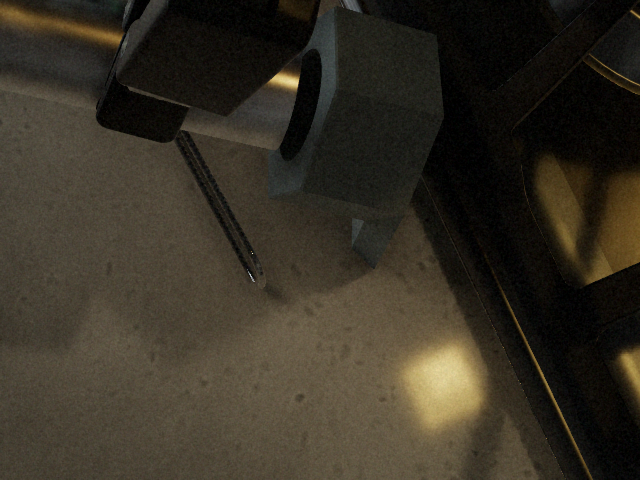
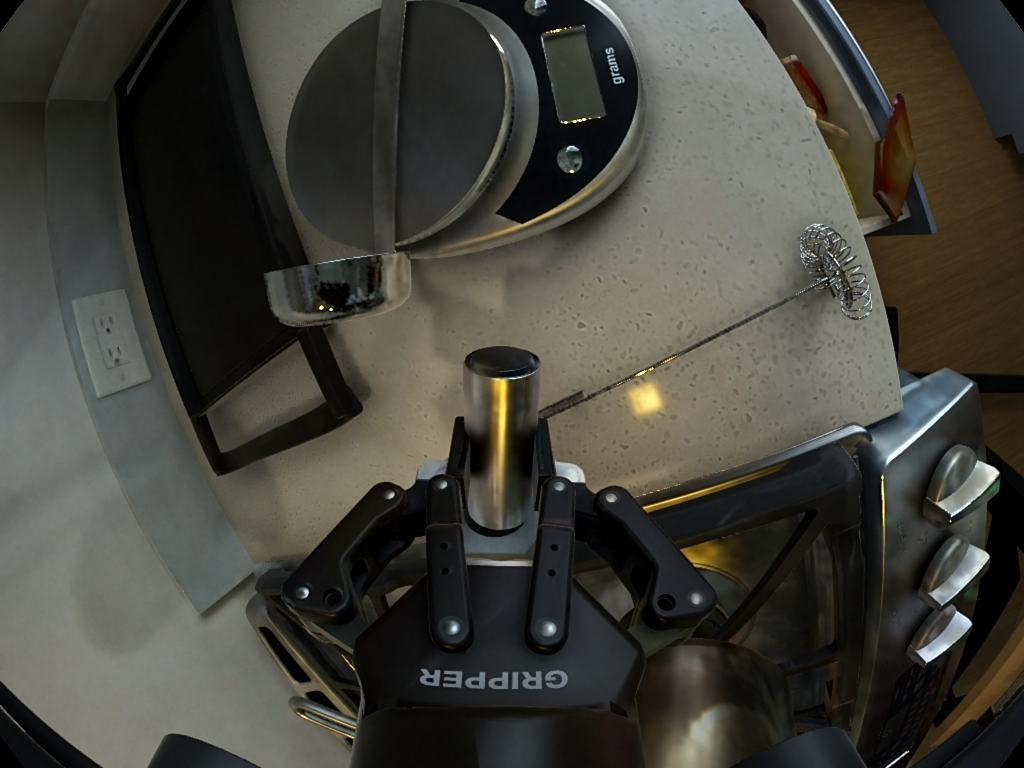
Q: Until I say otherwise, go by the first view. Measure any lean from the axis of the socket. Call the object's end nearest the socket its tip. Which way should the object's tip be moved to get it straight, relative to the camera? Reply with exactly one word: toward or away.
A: away

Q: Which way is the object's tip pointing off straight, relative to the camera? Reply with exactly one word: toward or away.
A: toward

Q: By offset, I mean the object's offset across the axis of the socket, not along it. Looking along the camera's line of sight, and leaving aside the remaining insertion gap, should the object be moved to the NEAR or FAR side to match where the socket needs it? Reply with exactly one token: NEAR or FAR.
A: NEAR

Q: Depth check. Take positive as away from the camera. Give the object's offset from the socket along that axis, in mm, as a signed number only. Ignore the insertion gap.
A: +1.3

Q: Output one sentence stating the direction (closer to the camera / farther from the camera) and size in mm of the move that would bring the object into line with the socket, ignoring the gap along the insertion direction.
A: Move it 1.3 mm closer to the camera.

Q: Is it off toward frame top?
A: Yes
